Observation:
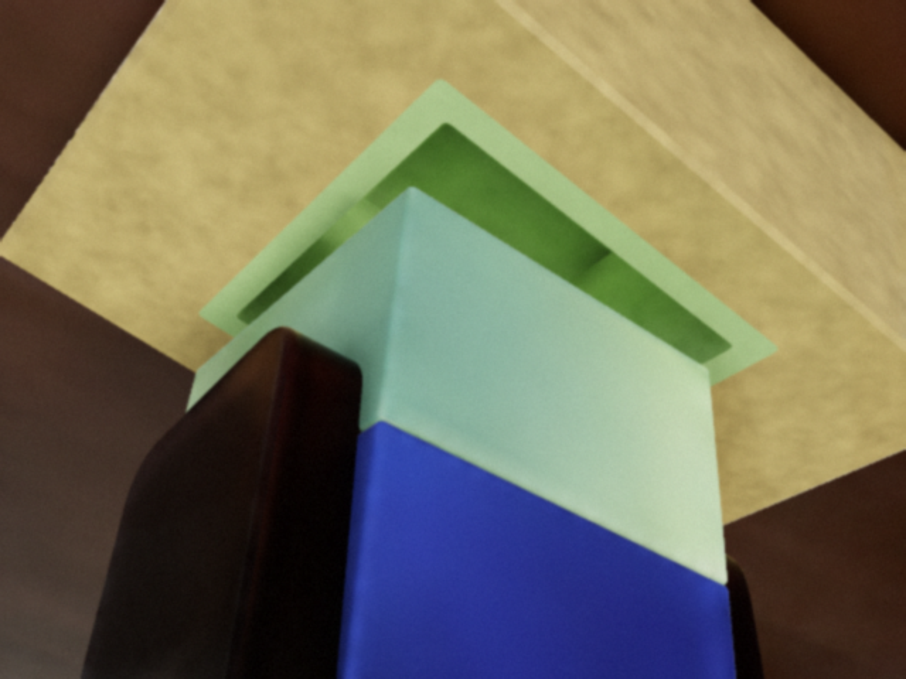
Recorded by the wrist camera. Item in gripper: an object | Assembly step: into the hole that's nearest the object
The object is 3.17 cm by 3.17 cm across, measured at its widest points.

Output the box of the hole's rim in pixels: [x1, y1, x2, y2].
[234, 120, 734, 479]
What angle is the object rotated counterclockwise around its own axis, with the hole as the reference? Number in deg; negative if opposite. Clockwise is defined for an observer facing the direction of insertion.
-1
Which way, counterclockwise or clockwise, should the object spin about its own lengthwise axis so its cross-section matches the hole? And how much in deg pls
counterclockwise, 1°
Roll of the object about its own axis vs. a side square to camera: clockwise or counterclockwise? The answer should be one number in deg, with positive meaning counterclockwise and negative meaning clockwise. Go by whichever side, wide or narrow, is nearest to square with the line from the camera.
-36
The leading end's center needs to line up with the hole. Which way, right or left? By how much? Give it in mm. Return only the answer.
right, 2 mm
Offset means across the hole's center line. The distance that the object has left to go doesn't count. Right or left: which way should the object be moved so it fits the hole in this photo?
right
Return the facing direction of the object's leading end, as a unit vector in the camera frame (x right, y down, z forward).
[0.07, -0.80, 0.60]
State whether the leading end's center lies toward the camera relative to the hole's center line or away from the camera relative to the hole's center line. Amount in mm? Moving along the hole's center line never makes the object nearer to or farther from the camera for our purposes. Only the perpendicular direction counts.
toward, 3 mm
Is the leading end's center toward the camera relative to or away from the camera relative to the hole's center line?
toward
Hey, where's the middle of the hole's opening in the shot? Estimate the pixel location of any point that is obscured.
(473, 330)
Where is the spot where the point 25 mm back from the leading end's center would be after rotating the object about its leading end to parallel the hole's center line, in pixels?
(381, 630)
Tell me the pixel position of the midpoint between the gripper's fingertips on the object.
(454, 498)
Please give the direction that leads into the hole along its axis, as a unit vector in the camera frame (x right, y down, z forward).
[0.18, -0.73, 0.66]
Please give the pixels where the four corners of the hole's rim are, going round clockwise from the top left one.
(234, 316), (445, 120), (734, 346), (492, 479)
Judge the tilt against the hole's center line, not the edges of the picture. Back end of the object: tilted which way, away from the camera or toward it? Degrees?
Away from the camera, 4°
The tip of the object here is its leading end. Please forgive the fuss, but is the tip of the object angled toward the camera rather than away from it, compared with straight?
Yes
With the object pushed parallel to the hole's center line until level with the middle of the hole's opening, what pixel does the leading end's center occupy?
(460, 307)
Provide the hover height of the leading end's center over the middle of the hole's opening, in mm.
7 mm
